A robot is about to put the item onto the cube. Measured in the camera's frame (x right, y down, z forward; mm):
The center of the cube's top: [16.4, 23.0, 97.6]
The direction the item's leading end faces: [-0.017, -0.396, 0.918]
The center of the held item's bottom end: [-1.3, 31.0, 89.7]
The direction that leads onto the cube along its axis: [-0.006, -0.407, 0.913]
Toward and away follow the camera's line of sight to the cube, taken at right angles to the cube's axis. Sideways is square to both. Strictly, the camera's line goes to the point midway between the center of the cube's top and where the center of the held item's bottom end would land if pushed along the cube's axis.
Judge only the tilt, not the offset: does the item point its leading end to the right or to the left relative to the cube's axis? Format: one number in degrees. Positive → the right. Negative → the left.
-1
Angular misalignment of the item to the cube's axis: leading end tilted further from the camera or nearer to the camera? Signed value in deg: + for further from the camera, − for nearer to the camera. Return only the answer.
+1
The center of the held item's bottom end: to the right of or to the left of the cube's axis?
Left
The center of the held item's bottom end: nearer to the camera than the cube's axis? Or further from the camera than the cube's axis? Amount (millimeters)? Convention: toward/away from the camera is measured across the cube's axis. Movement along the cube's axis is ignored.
Further, 1.9 mm
